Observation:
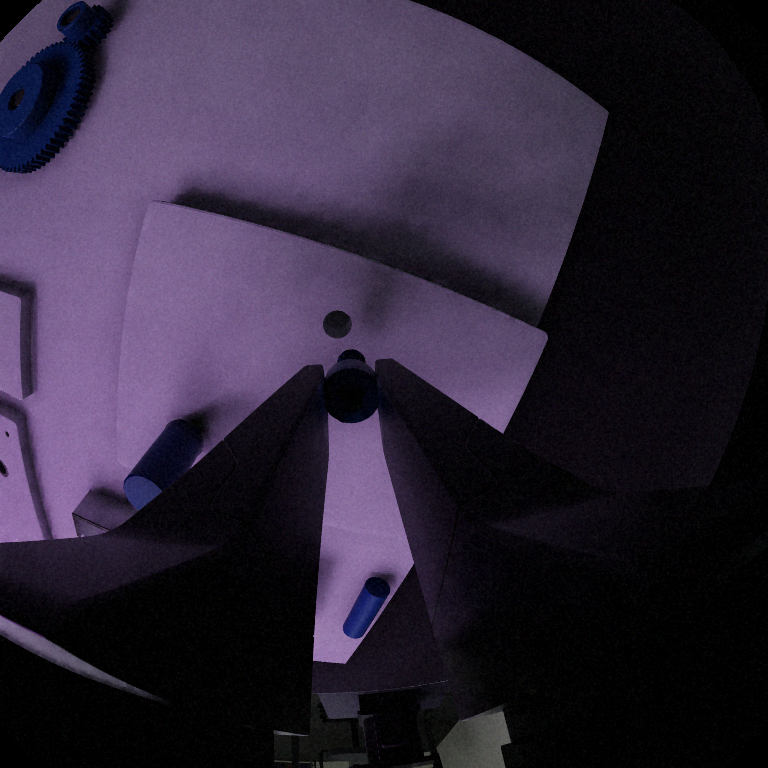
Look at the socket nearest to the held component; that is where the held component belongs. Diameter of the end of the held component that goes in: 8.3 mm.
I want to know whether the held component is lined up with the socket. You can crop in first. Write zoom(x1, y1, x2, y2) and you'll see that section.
zoom(290, 300, 440, 450)
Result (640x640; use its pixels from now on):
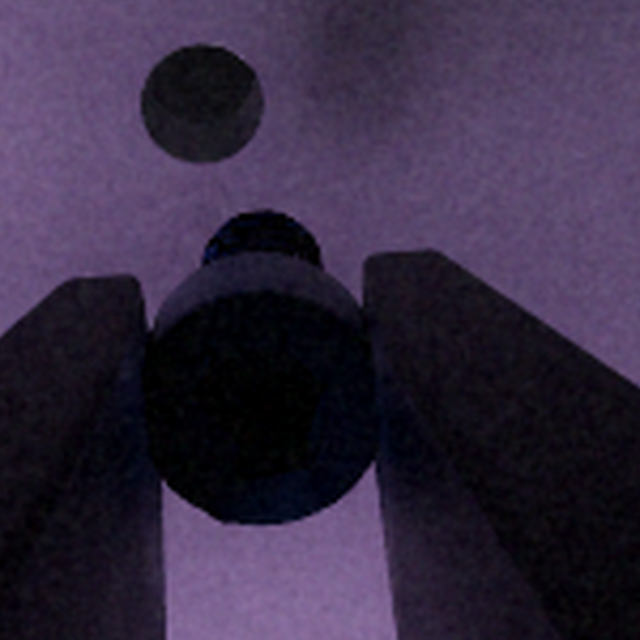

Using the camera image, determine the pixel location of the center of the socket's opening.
(202, 104)

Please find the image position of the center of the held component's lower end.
(262, 267)

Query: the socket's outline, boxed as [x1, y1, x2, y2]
[143, 44, 261, 162]

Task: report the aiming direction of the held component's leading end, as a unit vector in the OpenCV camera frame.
[-0.07, -0.31, 0.95]

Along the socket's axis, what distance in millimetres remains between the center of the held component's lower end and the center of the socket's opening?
Can't tell exactly when looking along the axis: probably 8 to 20 mm. A look from the side would settle it.

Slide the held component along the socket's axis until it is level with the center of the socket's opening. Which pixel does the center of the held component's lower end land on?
(254, 216)

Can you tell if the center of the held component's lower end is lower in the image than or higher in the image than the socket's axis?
Lower

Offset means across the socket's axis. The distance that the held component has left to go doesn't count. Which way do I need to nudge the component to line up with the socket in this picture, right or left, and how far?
Left, 4 mm

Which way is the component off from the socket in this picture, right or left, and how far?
Right, 4 mm

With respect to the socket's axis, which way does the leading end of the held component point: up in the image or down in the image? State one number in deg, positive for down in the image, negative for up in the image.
+3

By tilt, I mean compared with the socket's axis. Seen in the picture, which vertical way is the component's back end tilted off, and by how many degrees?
Up, 3°

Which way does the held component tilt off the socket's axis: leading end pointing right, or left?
Right

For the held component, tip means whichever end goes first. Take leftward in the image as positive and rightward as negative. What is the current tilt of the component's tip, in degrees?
-3°
